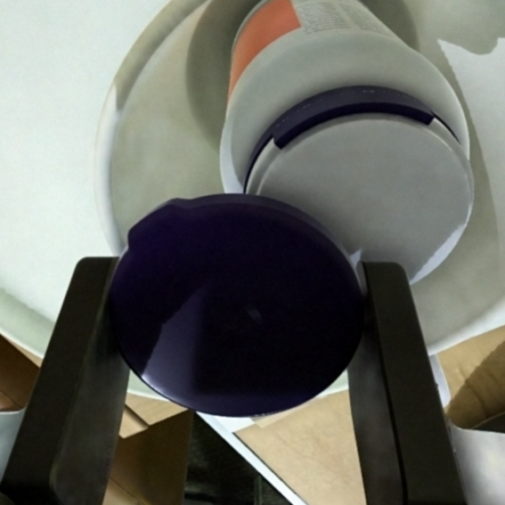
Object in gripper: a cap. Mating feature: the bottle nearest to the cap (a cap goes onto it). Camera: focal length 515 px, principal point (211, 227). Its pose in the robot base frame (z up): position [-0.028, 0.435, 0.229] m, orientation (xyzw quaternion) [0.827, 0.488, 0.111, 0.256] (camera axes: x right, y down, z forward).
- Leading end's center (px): (231, 304)
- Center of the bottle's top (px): (359, 219)
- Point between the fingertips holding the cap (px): (236, 290)
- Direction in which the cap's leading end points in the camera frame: [0.08, -0.43, 0.90]
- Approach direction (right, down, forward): [0.07, -0.53, 0.84]
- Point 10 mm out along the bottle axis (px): (371, 254)
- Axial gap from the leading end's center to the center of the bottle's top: 13 mm
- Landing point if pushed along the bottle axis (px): (234, 255)

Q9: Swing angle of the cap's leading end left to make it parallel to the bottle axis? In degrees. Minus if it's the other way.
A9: -1

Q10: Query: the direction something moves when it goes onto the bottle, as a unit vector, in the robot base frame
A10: [0.00, 0.00, -1.00]

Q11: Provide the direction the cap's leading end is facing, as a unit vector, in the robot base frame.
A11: [0.11, -0.05, -0.99]

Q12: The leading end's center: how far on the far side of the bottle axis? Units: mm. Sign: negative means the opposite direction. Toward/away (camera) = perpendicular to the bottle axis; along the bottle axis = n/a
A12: 4

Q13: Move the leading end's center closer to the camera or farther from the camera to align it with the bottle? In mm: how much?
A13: 4 mm closer

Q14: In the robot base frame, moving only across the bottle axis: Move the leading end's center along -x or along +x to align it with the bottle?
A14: +x

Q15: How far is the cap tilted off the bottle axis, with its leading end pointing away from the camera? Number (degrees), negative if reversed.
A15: 7

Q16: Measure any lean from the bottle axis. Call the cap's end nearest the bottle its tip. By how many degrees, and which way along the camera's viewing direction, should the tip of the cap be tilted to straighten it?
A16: 7° toward the camera

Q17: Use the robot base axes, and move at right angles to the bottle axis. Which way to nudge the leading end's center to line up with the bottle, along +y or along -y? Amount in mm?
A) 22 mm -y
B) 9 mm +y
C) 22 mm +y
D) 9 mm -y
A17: C
